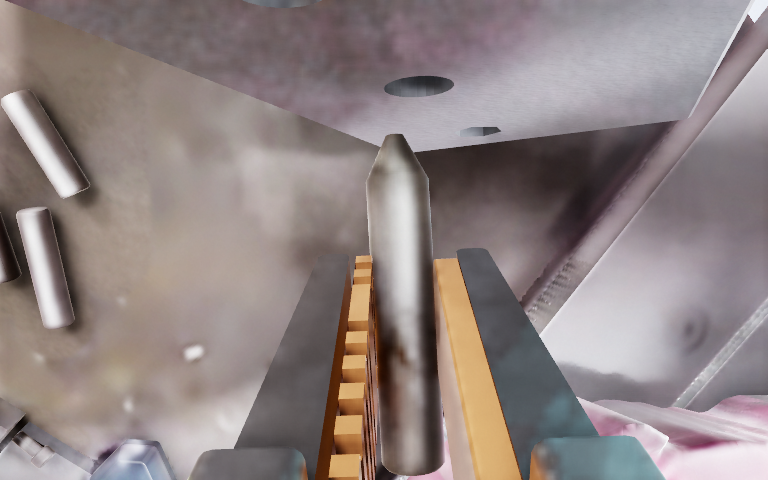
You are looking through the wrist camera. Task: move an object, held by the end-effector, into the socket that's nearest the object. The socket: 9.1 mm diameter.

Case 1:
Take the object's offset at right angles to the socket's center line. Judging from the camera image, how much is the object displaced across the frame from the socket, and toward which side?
3.5 mm toward the left
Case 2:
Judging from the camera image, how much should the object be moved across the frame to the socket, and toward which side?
3.5 mm toward the right
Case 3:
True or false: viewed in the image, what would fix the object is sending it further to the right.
True
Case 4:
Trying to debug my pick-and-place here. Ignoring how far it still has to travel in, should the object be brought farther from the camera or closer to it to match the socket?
Closer
